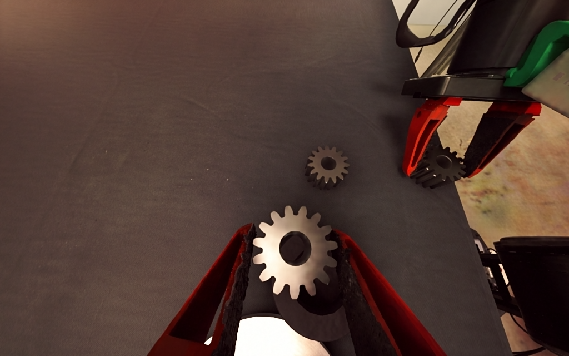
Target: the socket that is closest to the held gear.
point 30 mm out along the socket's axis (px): (330, 289)
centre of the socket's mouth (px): (319, 278)
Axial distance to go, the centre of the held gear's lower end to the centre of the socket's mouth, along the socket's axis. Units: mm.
Hard to tell when looking along the axis: roughly 15 to 30 mm. A side view would settle it.
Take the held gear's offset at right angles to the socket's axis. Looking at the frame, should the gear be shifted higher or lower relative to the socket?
Lower
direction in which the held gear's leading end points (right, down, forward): [-0.01, 0.37, 0.93]
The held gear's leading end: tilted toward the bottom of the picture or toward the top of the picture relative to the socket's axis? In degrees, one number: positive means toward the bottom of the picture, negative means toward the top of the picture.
0
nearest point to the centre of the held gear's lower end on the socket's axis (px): (329, 287)
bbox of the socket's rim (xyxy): [290, 246, 349, 315]
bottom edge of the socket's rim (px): (322, 315)
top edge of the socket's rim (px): (317, 246)
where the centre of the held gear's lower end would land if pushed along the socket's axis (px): (290, 246)
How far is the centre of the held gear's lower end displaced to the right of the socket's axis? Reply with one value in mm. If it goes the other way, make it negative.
-21.1
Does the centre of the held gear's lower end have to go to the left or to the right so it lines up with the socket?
right
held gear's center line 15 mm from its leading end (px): (293, 247)
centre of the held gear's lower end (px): (292, 247)
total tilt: 0 degrees
